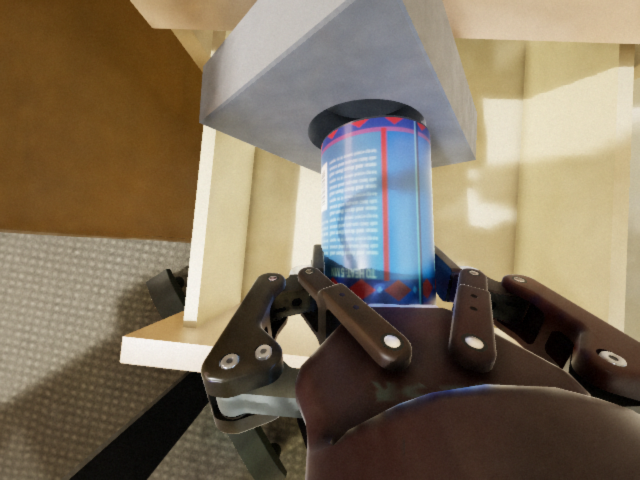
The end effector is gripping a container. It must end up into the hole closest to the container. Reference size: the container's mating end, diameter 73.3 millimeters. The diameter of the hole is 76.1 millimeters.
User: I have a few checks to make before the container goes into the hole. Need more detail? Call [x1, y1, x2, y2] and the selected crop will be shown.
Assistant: [220, 0, 550, 330]
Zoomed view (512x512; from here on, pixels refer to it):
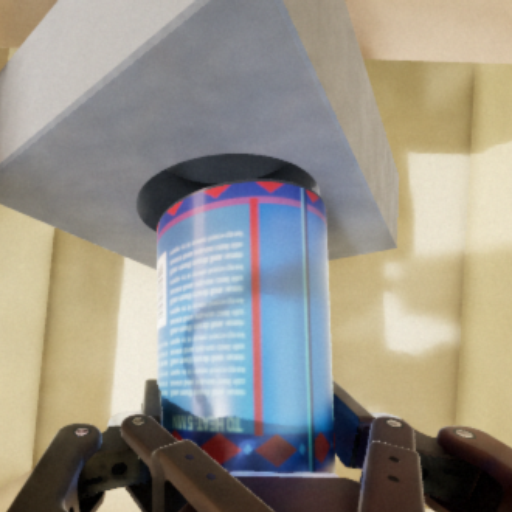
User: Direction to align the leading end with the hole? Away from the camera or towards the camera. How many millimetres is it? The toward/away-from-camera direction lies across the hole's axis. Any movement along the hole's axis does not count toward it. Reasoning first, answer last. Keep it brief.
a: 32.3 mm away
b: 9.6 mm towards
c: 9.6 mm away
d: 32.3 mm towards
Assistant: Leading end at (237,226), hole at (223,211)
Gap along the axis ≈ 2.6 mm
Pushed straight in, it lands at (237,220)
Its miss has a component of 10.4 px away from the camera
Scale that way ≈ 1.08 px/mm
Offset = 10.4 / 1.08 = 9.6 mm
=> b
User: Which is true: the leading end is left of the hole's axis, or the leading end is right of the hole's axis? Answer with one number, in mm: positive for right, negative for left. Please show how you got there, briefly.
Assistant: Leading end at (237,226), hole at (223,211)
Gap along the axis ≈ 2.6 mm
Pushed straight in, it lands at (237,220)
Its miss has a component of 14.3 px right
Scale that way ≈ 2.29 px/mm
Offset = 14.3 / 2.29 = 6.2 mm
=> +6.2
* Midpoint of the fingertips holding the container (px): (233,390)
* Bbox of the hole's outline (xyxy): [136, 153, 319, 245]
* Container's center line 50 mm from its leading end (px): (239,334)
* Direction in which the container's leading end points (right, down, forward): [0.00, -1.00, 0.07]
